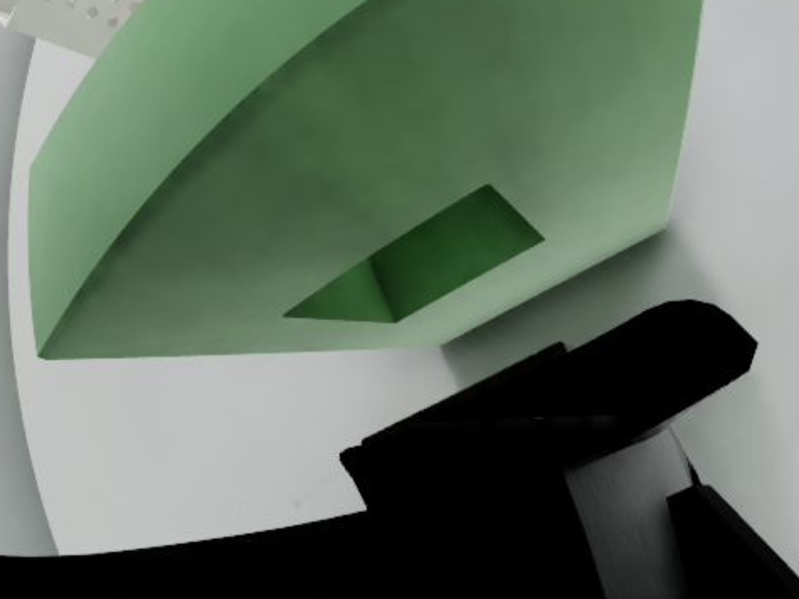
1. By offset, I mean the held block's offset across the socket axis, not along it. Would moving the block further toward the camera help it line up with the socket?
Yes
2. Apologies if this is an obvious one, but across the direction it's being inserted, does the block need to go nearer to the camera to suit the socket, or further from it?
nearer
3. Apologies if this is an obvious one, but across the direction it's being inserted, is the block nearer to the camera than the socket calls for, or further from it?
further
